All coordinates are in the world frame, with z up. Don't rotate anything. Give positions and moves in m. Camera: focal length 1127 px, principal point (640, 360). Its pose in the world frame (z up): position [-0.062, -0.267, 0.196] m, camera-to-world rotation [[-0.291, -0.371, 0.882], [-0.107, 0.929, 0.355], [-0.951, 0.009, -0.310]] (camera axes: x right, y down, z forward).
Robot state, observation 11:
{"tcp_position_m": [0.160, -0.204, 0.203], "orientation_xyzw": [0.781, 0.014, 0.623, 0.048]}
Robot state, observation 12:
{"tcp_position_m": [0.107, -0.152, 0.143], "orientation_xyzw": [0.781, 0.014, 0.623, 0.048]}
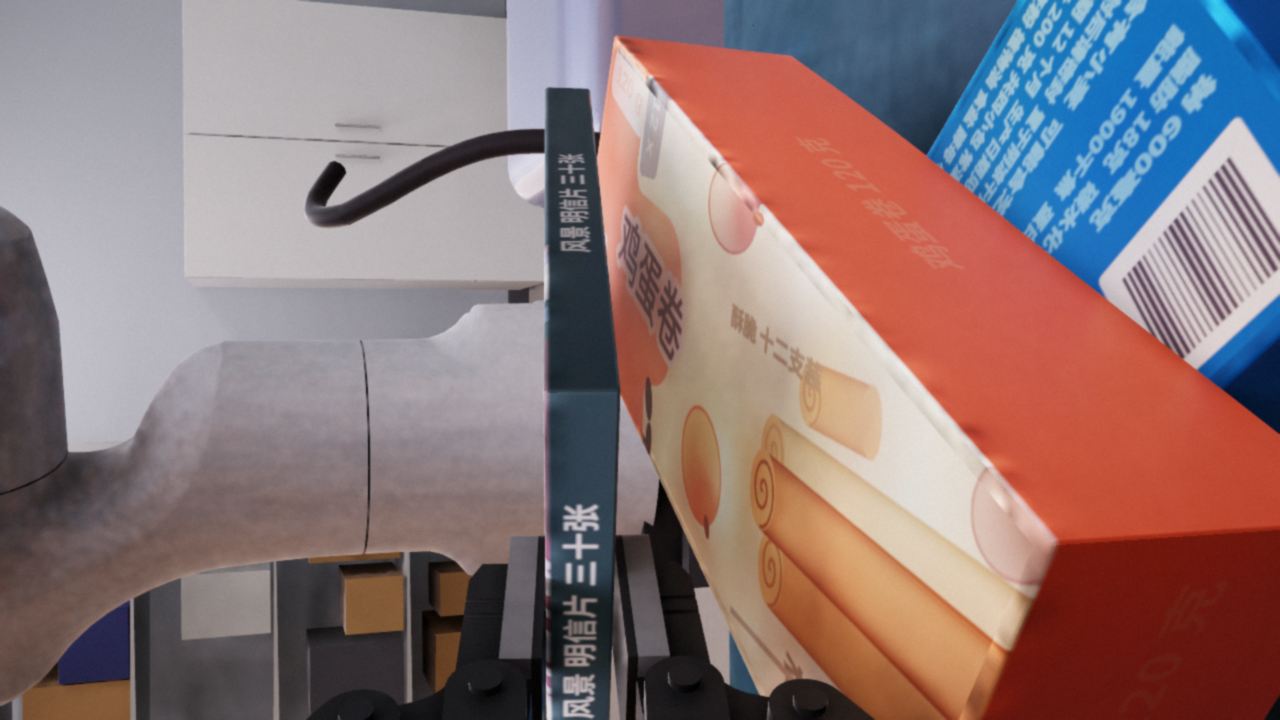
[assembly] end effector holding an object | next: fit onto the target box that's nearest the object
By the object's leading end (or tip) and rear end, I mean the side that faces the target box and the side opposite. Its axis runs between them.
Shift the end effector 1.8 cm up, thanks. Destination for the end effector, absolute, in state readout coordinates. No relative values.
[0.107, -0.152, 0.161]

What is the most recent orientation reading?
[0.781, 0.014, 0.623, 0.048]
